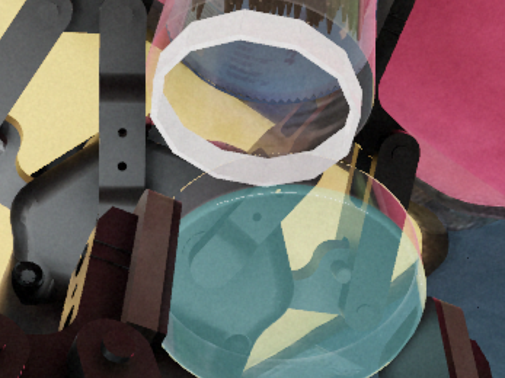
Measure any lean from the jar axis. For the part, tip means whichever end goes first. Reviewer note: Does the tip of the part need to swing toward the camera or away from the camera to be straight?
The tip needs to swing 14.3° toward the camera.
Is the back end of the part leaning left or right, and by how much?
Right, 5.0°
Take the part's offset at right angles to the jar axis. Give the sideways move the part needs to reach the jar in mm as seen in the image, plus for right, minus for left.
-10.8 mm
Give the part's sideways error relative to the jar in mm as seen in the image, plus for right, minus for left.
+10.8 mm
